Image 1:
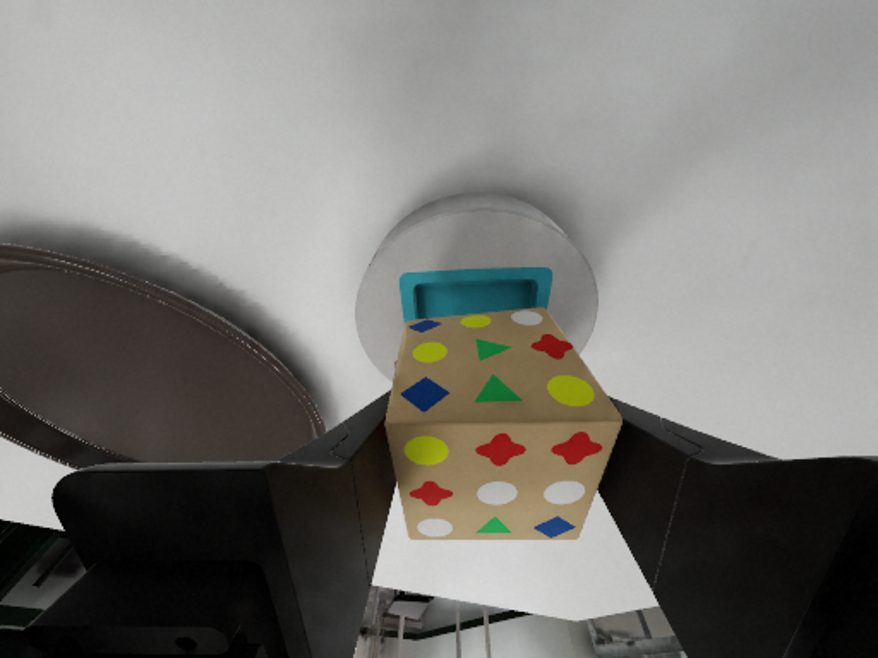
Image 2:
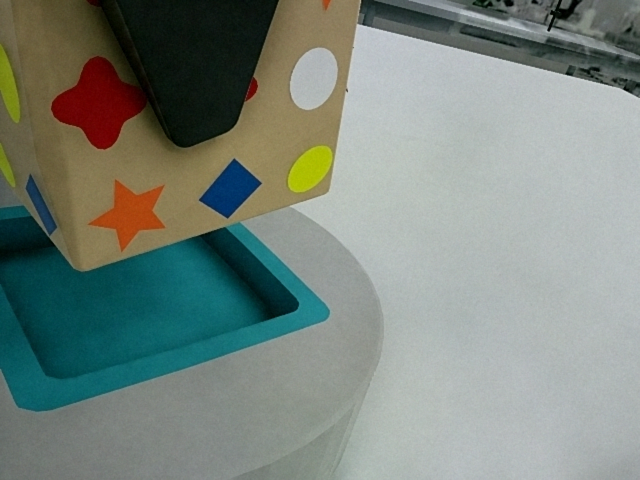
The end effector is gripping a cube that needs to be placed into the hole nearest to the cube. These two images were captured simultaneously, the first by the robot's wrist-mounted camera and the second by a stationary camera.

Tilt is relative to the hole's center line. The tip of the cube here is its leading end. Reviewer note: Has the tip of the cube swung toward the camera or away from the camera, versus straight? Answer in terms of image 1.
The tip has swung 7° away from the camera.
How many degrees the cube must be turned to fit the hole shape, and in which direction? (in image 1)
3° clockwise
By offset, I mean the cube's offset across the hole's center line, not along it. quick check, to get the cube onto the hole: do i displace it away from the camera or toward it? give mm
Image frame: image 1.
toward the camera, 1 mm
